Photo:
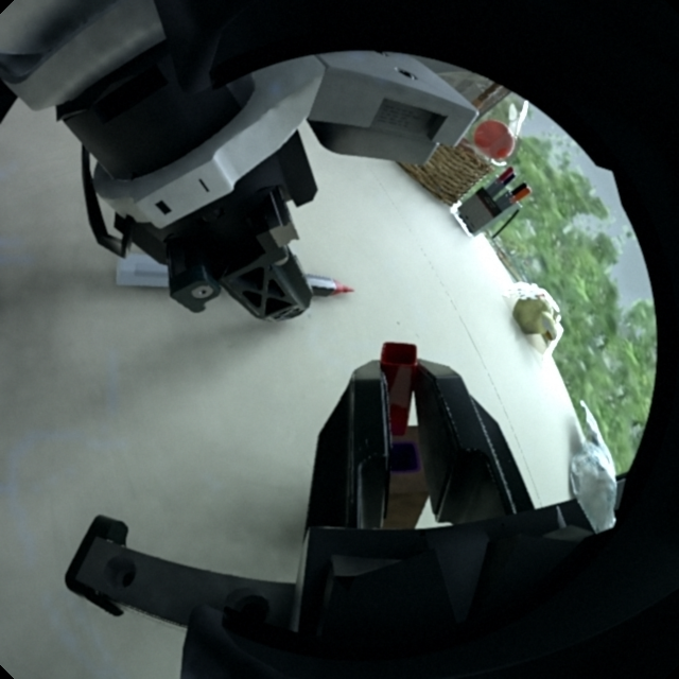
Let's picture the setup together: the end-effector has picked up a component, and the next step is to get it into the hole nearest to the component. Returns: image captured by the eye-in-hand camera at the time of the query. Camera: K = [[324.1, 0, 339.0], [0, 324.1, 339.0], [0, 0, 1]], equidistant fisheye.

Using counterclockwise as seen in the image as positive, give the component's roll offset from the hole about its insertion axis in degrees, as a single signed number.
-12

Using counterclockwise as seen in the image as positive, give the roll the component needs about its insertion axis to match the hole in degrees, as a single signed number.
12

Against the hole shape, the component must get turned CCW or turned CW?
CCW

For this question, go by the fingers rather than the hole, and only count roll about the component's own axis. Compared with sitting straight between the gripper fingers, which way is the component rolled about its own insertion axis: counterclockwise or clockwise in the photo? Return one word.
clockwise

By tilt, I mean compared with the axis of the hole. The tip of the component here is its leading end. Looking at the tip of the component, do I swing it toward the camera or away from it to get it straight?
Toward

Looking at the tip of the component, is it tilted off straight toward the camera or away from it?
Away

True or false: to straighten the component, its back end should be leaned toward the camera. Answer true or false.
false

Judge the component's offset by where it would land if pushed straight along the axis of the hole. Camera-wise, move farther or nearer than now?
Nearer

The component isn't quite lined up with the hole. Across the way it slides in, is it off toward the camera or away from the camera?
away

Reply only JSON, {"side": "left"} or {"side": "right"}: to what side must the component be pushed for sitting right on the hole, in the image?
{"side": "right"}

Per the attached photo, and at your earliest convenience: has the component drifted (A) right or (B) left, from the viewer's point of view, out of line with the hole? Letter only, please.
B

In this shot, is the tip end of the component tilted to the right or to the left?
It's tilted to the right.
